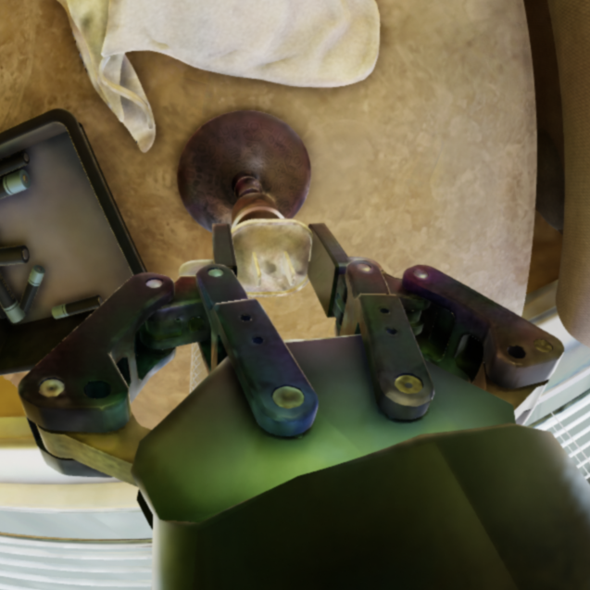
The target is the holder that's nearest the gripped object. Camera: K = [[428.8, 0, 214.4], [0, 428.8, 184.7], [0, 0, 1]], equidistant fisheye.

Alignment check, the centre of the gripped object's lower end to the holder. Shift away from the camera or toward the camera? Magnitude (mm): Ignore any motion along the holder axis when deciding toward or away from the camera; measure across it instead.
away, 10 mm
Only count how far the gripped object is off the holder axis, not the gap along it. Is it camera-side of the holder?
Yes.
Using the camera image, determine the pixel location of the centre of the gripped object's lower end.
(268, 257)
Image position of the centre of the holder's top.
(259, 233)
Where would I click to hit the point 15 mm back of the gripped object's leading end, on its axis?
(274, 276)
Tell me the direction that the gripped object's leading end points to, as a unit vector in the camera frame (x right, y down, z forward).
[-0.04, -0.32, 0.95]
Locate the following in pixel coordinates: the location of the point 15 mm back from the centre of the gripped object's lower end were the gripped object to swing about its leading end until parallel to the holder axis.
(273, 276)
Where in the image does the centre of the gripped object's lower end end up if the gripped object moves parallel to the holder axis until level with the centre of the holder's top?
(257, 216)
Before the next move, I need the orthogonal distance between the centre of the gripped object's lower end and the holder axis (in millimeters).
10 mm
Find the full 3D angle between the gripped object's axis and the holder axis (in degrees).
1°
